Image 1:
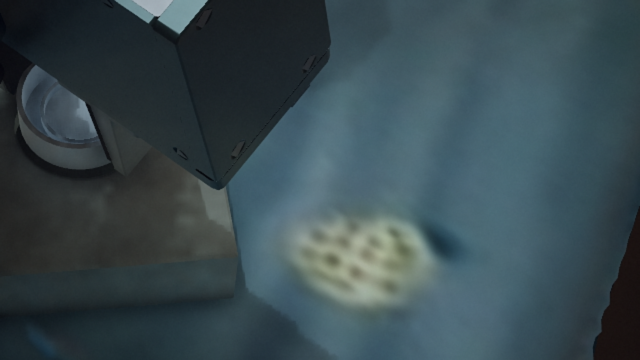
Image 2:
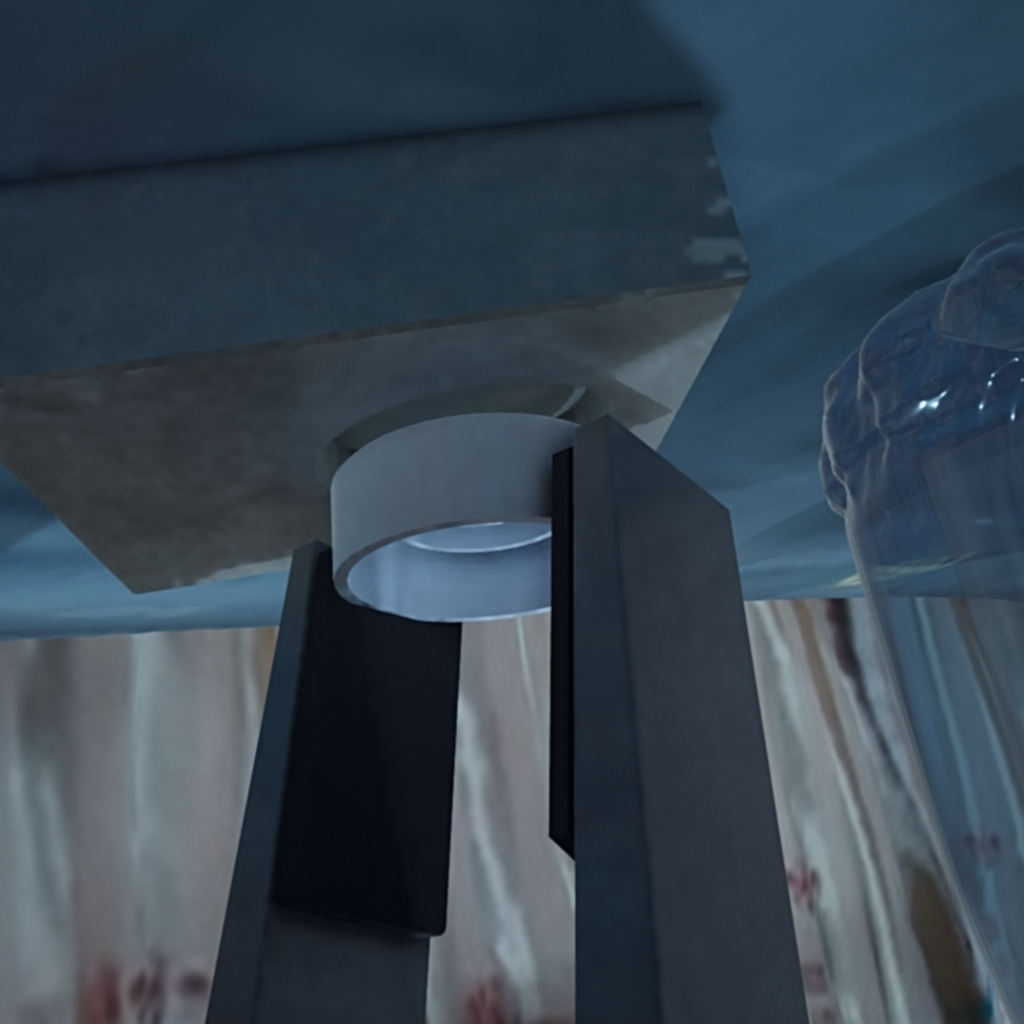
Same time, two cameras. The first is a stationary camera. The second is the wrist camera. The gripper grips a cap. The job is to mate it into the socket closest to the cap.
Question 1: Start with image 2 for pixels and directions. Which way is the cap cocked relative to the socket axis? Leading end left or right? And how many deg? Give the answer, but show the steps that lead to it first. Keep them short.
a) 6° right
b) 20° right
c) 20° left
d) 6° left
Leading end at [479, 477]
10 mm back along its center line: [486, 558]
If it were straight, that would be at [495, 559]
The difference has a component of 9.0 px left
At about 8.82 px/mm, that's 9.0 / 8.82 = 1.0 mm
Its tail end leans asin(1.0 / 10) = 6° that way, so its leading end points right
So: a
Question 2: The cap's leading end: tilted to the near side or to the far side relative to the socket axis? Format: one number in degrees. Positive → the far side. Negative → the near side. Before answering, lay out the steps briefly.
If it were straight, the cap would be seen about 71° from end-on
It's seen about 66° from end-on
Its tail end leans 71 - 66 = 5° to the near side, so its leading end points to the far side
So: 5
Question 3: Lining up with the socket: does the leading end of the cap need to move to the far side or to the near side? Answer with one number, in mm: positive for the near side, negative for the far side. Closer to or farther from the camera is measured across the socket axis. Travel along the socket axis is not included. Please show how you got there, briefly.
Image 2: leading end at [479, 477], socket at [469, 450]
Image 1: leading end at [81, 118], socket at [79, 127]
Let g be the gap along the axis, d the offset away from image 2's camera, and s the offset to the right in image 2
s ≈ 0.5 mm
In image 2 it looks 3.4 mm out along the axis: 0.94 g + 0.35 d = 3.4
In image 1 it looks 0.5 mm across the axis (right is positive): 0.97 d - 0.24 s = 0.5
Solving: g = 3.4 mm, d = 0.6 mm
So: 0.6
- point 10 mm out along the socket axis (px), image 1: [80, 104]
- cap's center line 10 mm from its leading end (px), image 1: [79, 98]
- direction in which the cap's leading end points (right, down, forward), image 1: [-0.04, 0.50, 0.86]
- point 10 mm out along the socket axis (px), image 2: [484, 530]
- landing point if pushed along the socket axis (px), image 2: [473, 450]
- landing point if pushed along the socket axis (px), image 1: [81, 125]
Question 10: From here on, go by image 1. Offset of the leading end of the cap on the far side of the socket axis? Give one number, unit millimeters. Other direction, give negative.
0.7
